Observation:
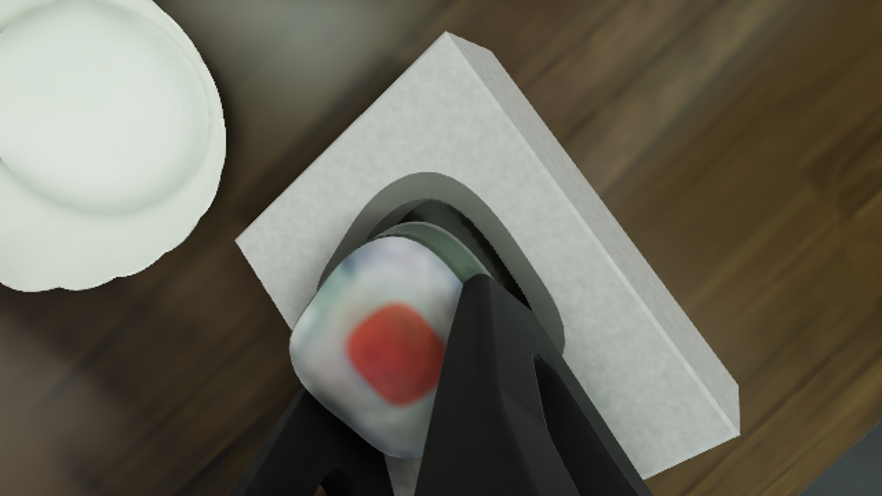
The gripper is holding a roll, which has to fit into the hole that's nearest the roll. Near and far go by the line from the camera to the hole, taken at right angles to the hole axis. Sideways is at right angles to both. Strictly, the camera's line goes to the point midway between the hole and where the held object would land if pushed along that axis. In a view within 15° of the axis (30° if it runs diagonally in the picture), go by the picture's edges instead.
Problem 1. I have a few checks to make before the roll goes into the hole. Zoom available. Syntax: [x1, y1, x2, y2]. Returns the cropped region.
[230, 116, 610, 496]
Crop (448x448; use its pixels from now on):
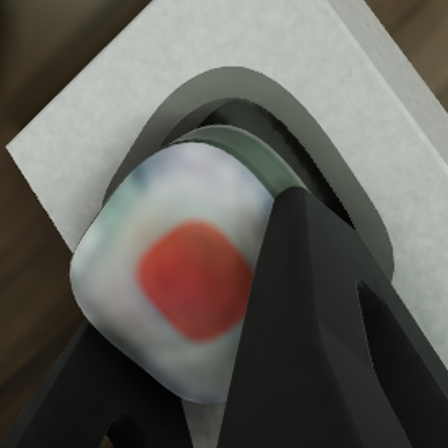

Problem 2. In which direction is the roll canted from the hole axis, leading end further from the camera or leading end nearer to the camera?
Further

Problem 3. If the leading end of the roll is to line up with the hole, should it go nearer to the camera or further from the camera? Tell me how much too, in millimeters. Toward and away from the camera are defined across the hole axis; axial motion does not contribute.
Further, 1 mm

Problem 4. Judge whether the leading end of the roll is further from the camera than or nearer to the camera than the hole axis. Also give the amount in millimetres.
Nearer, 1 mm

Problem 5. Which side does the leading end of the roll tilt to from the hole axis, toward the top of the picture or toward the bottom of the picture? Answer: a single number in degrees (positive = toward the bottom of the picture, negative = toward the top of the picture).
-8

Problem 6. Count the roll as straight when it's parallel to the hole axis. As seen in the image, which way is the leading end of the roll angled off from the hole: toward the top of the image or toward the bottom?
top

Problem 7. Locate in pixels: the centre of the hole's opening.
[233, 231]

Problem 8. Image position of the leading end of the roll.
[226, 248]

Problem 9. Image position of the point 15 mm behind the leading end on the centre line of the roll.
[192, 286]

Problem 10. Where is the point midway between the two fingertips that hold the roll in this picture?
[215, 275]

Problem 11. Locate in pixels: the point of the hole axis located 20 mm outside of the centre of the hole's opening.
[166, 265]

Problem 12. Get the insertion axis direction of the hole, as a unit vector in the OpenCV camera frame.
[0.42, -0.14, 0.90]

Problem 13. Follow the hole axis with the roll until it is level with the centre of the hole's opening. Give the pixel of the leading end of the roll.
[242, 239]
